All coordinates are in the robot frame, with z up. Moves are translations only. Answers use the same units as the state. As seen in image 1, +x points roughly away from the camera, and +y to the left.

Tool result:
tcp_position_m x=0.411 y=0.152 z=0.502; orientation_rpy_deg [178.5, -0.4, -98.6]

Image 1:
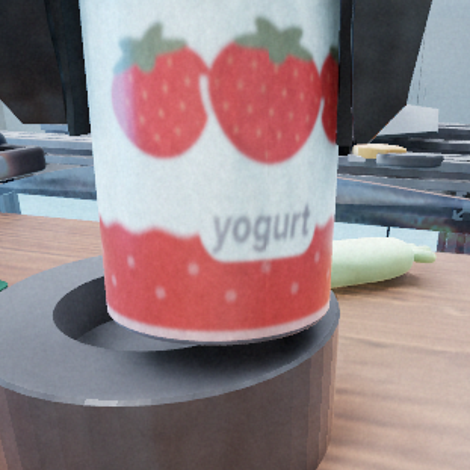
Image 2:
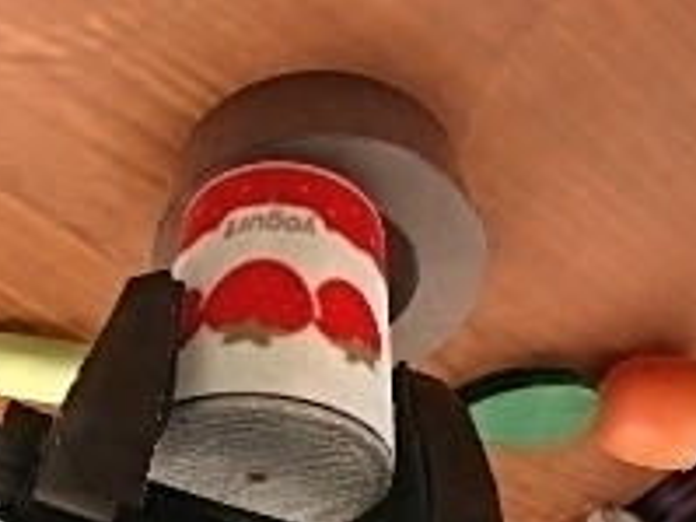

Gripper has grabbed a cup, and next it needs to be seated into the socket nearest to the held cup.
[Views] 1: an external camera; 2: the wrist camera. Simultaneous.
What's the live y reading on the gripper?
0.152
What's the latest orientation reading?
[178.5, -0.4, -98.6]
